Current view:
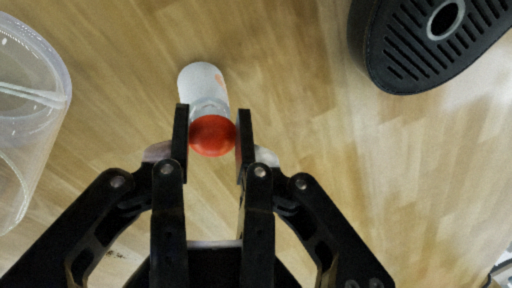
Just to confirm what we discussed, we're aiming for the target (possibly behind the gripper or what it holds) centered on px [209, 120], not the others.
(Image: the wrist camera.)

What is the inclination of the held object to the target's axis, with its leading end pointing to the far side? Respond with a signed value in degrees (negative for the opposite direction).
0
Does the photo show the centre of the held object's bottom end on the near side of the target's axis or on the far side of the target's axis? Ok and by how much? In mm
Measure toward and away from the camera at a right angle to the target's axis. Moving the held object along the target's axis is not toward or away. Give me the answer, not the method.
Far side, 1.8 mm
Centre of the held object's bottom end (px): [212, 134]
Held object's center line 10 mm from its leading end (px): [212, 145]
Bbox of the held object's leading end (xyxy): [187, 114, 237, 152]
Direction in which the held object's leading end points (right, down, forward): [-0.13, -0.66, 0.74]
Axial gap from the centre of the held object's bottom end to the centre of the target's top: 11.9 mm
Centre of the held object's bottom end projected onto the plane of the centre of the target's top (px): [210, 122]
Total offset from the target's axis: 1.8 mm
